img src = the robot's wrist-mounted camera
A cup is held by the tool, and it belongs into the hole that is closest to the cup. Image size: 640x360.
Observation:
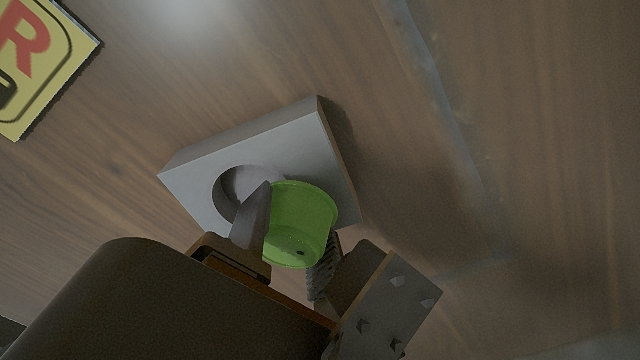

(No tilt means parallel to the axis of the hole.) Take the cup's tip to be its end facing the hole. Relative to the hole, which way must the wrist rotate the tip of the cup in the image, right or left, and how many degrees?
Left, 8 degrees
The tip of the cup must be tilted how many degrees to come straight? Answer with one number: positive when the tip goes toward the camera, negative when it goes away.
-15°
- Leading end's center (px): [297, 207]
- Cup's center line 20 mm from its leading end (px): [289, 234]
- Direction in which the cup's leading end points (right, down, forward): [0.17, -0.71, 0.68]
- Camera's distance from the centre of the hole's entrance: 18.0 cm
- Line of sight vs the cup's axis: 54°
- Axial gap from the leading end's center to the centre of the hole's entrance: 8 mm
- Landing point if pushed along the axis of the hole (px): [298, 200]
